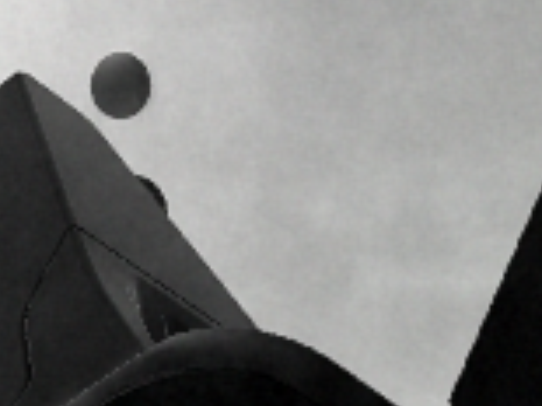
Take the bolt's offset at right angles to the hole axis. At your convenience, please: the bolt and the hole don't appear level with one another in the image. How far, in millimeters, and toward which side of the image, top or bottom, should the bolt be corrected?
Toward the top, 15.4 mm
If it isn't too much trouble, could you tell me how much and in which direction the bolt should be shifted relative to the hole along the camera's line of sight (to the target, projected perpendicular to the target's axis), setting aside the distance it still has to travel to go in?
22.0 mm away from the camera
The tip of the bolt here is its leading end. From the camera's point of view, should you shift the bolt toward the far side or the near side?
The far side
